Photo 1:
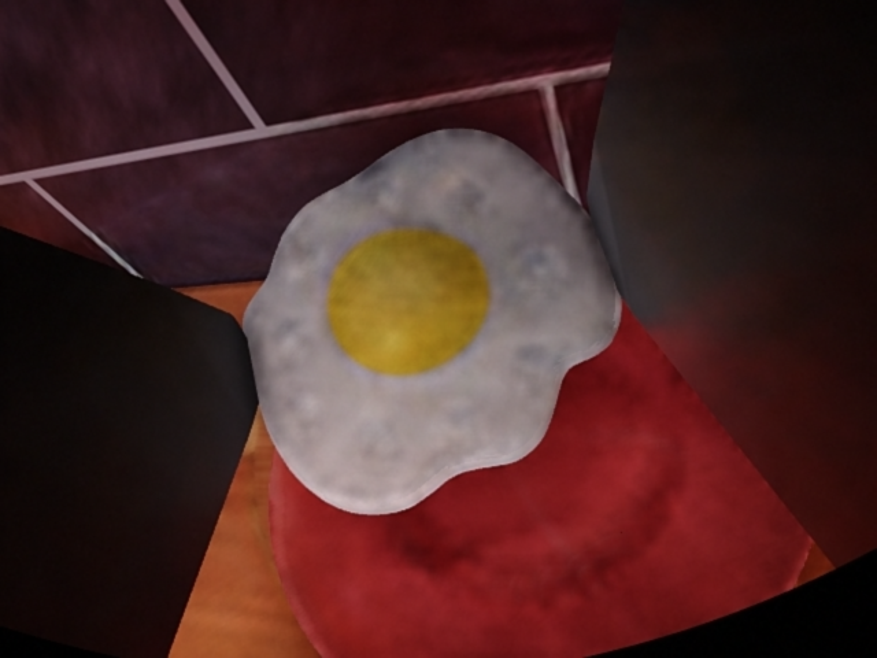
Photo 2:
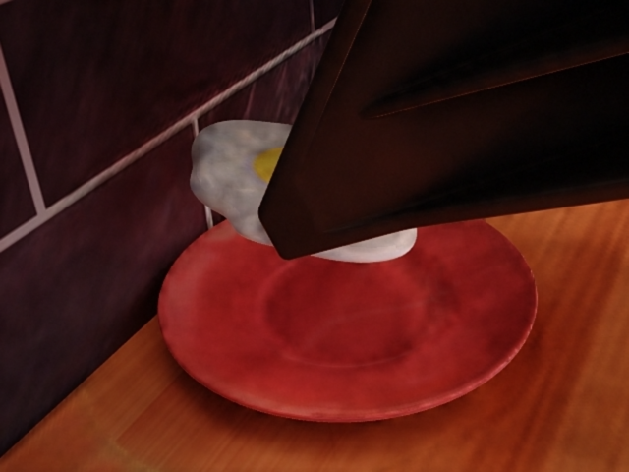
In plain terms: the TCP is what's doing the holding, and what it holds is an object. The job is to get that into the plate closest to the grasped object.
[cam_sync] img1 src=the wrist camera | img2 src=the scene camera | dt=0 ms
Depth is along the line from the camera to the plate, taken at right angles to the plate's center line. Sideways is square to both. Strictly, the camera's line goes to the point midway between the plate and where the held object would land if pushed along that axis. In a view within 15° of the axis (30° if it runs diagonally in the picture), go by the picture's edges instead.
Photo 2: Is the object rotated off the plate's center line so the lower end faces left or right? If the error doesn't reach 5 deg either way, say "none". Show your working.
Lower end at (299, 194)
10 mm back along its center line: (308, 157)
If it were straight, that would be at (295, 156)
The difference has a component of 12.6 px right
At about 4.41 px/mm, that's 12.6 / 4.41 = 2.9 mm
Its top leans asin(2.9 / 10) = 17° that way, so its lower end points left
Answer: Left
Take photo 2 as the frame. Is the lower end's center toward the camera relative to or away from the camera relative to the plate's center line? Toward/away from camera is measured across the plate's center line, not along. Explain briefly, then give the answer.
Photo 2: lower end at (299, 194), plate at (347, 279)
Photo 1: lower end at (420, 312), plate at (518, 430)
Let g be the gap along the axis, d the offset away from photo 2's camera, and s the offset to the right in photo 2
s ≈ -10.4 mm
In photo 2 it looks 20.3 mm out along the axis: 0.82 g + 0.58 d + 0.02 s = 20.3
In photo 1 it looks -4.2 mm across the axis (right is positive): 1.0 d - 0.04 s = -4.2
Solving: g = 28.3 mm, d = -4.6 mm
Answer: Toward
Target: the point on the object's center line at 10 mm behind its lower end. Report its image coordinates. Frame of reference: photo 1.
(403, 288)
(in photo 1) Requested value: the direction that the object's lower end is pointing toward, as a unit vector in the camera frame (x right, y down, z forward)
[0.21, 0.31, 0.93]
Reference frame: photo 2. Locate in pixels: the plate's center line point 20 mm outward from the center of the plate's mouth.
(344, 212)
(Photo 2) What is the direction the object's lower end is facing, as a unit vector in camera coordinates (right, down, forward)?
[-0.22, 0.83, 0.51]
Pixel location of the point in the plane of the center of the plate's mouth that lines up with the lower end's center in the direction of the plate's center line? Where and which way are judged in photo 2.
(307, 293)
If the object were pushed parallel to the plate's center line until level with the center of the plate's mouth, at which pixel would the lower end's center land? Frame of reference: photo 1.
(473, 397)
